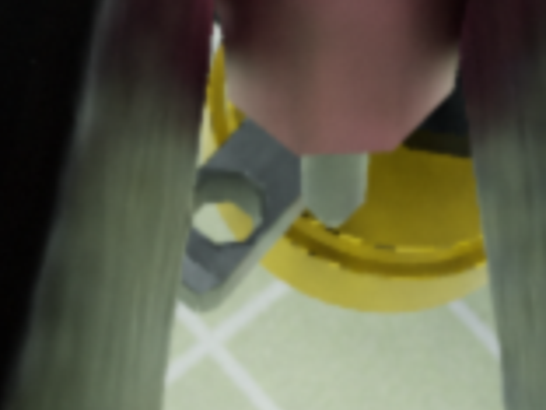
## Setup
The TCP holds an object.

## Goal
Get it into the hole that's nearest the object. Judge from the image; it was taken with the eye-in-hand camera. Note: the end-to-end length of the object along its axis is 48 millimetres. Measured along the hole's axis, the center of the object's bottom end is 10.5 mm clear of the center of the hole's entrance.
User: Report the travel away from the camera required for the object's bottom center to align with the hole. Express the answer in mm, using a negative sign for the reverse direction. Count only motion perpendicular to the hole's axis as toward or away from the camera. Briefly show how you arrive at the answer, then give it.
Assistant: Bottom at [332, 216], hole at [226, 207]
Gap along the axis ≈ 10.5 mm
Pushed straight in, it lands at [314, 261]
Its miss has a component of 27.8 px toward the camera
Scale that way ≈ 10.11 px/mm
Offset = 27.8 / 10.11 = 2.7 mm
=> 2.7

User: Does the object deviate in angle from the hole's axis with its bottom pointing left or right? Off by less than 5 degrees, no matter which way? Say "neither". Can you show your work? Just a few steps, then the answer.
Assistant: Bottom at [332, 216]
30 mm back along its center line: [338, 25]
If it were straight, that would be at [400, 36]
The difference has a component of 62.6 px left
At about 15.34 px/mm, that's 62.6 / 15.34 = 4.1 mm
Its top leans asin(4.1 / 30) = 8° that way, so its bottom points right
=> Right

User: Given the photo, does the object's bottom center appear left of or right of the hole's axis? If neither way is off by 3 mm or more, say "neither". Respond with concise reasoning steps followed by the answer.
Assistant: Bottom at [332, 216], hole at [226, 207]
Gap along the axis ≈ 10.5 mm
Pushed straight in, it lands at [314, 261]
Its miss has a component of 100.0 px right
Scale that way ≈ 10.95 px/mm
Offset = 100.0 / 10.95 = 9.1 mm
=> Right

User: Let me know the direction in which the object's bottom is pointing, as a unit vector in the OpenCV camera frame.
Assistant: [-0.02, 0.47, 0.88]

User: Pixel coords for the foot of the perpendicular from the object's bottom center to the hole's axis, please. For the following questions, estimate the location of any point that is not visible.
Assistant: [236, 158]

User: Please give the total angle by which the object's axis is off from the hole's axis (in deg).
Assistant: 8 degrees
